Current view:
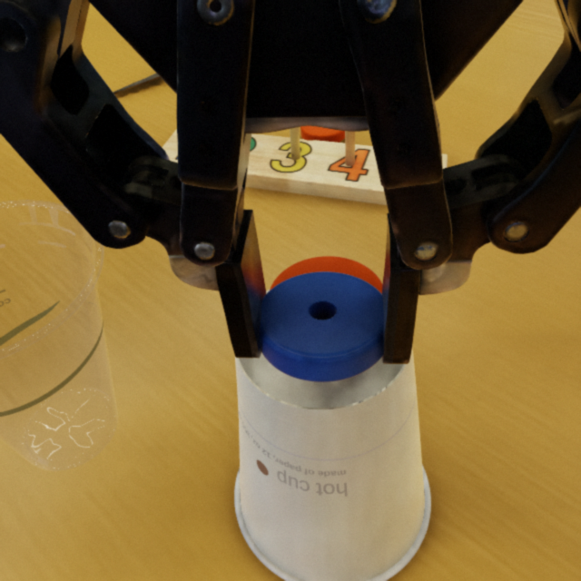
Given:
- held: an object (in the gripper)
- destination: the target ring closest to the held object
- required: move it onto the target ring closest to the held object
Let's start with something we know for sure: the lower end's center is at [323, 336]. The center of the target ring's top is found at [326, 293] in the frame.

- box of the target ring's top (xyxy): [267, 254, 384, 337]
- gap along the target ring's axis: 4 mm
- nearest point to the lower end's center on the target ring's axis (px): [325, 283]
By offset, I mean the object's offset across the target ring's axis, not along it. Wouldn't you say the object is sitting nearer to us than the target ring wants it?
Yes
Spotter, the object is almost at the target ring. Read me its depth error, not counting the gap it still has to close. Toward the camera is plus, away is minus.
+21 mm
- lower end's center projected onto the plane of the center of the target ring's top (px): [324, 345]
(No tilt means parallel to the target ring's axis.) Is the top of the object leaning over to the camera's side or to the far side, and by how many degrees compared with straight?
To the far side, 6 degrees.
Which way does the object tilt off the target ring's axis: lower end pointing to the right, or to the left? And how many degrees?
1° left
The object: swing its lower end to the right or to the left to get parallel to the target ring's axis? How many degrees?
1° right
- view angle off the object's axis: 47°
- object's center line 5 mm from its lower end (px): [323, 323]
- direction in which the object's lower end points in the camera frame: [0.06, 0.78, 0.63]
